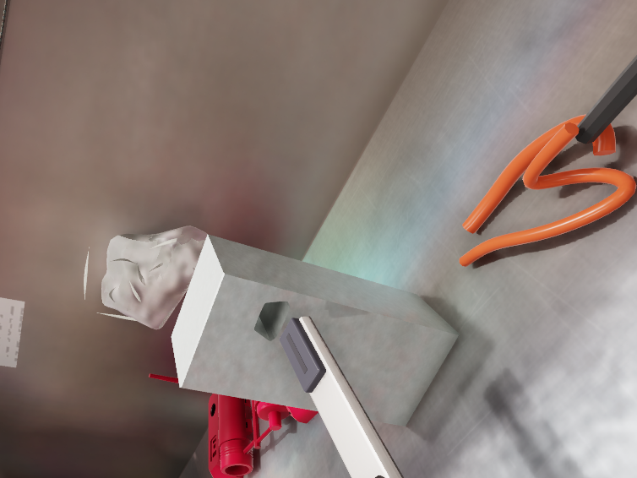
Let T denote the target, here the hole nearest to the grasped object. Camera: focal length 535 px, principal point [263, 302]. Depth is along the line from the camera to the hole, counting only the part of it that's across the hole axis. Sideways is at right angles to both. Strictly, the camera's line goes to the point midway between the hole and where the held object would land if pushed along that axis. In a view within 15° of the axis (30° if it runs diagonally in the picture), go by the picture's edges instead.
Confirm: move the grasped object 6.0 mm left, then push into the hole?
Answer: No. Tilt the grasped object's back end 14.2° to the near side, pivoting on its leading end. Then make that move, and push it straight in.
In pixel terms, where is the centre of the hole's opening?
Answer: [271, 319]
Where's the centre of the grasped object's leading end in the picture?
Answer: [293, 329]
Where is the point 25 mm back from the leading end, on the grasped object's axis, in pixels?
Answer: [318, 377]
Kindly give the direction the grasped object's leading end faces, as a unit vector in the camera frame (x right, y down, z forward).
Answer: [-0.31, -0.64, 0.70]
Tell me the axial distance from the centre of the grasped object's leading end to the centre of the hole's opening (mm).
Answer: 14.1
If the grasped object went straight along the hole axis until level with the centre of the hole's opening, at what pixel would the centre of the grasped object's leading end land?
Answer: [283, 312]
